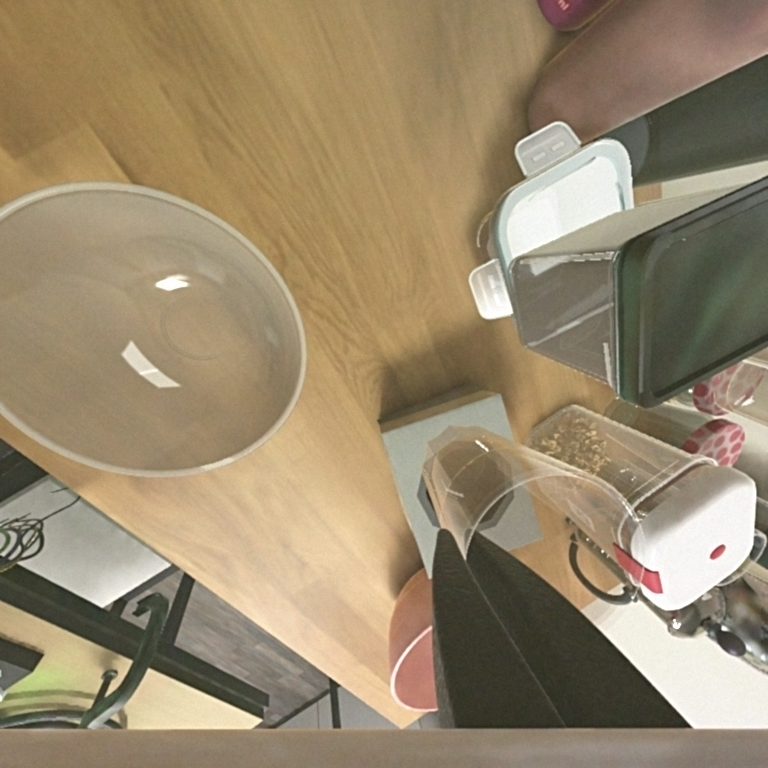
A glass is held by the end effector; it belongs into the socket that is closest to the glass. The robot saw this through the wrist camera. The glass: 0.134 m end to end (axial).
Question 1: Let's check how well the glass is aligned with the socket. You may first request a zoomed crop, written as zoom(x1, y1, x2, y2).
zoom(310, 300, 570, 560)
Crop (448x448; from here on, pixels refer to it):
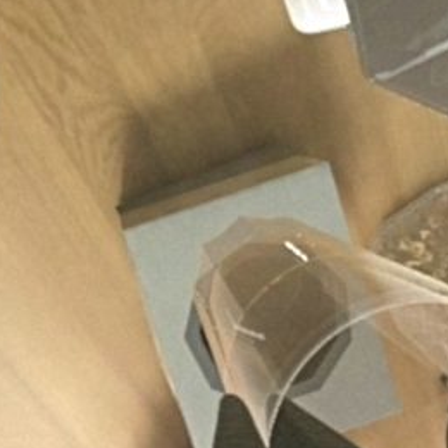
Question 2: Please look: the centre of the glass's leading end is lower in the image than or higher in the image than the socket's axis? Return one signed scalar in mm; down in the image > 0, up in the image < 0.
-27
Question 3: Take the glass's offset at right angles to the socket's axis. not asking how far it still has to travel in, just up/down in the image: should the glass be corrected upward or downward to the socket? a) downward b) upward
a
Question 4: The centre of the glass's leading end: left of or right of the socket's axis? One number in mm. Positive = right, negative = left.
-9
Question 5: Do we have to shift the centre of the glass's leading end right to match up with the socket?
yes
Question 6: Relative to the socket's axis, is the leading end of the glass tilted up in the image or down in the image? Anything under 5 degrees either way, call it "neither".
neither
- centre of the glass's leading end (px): (258, 278)
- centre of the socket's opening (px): (269, 324)
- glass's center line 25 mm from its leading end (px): (274, 296)
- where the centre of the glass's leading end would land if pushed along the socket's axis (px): (253, 273)
